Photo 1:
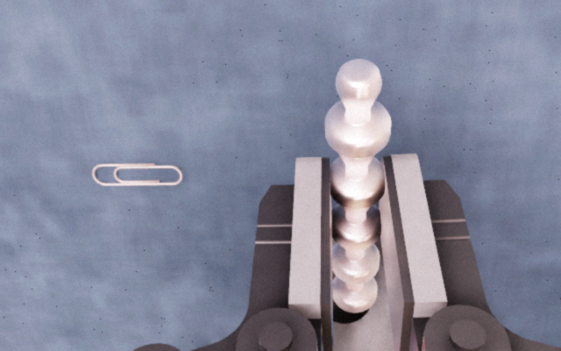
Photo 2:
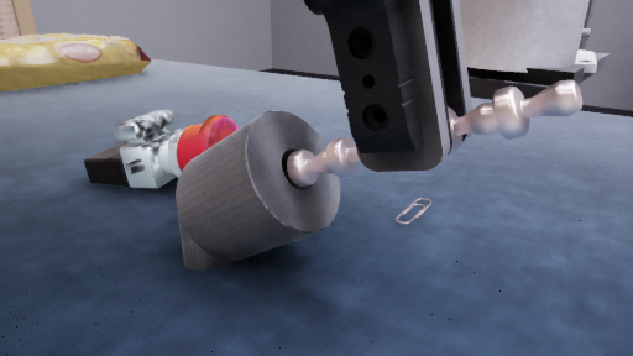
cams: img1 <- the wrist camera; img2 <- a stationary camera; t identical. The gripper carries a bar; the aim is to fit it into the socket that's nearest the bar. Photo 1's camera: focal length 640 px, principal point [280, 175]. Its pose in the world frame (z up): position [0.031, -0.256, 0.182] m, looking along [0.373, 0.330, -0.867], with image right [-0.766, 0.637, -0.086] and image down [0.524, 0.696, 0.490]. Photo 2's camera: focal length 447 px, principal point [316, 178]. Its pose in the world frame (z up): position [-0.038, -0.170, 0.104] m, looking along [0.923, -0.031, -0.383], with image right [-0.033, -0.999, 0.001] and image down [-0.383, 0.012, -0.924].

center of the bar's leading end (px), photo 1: [354, 293]
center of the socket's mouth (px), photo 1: [344, 296]
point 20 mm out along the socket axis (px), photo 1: [339, 270]
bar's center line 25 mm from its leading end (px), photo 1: [355, 244]
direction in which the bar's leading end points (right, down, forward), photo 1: [0.08, 0.59, 0.80]
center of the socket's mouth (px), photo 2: [298, 169]
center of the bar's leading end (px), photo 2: [298, 169]
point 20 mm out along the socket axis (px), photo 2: [344, 146]
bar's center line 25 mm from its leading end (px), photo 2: [362, 152]
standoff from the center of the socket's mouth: 2 mm
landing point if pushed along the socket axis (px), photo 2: [293, 171]
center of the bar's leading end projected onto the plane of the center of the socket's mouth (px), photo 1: [354, 296]
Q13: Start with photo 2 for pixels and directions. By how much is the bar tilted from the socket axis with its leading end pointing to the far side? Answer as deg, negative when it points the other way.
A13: +3
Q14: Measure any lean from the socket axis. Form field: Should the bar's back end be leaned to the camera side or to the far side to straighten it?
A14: The back end should be leaned 3° to the far side.
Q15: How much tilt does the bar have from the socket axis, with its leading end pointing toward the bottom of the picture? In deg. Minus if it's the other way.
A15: -9
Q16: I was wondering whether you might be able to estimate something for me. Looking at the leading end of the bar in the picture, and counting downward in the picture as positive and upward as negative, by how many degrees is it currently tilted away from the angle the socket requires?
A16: -9°
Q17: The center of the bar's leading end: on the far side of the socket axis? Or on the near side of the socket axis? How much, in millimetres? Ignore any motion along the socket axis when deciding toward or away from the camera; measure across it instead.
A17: 3 mm to the near side
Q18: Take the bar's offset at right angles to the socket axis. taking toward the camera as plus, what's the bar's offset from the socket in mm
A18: +3 mm
